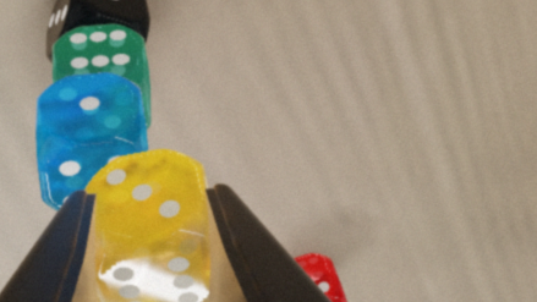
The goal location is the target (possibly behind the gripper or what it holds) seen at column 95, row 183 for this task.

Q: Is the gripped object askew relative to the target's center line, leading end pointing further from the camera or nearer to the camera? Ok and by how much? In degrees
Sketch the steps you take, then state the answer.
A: Leading end at (152,187)
10 mm back along its center line: (155,255)
If it were straight, that would be at (162,255)
The difference has a component of 0.9 px nearer to the camera
At about 5.76 px/mm, that's 0.9 / 5.76 = 0.2 mm
Its back end leans asin(0.2 / 10) = 1° that way, so its leading end points further from the camera
=> further, 1°
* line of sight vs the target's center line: 47°
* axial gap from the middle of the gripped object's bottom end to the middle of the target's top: 2.2 mm
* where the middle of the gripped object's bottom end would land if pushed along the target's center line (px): (150,174)
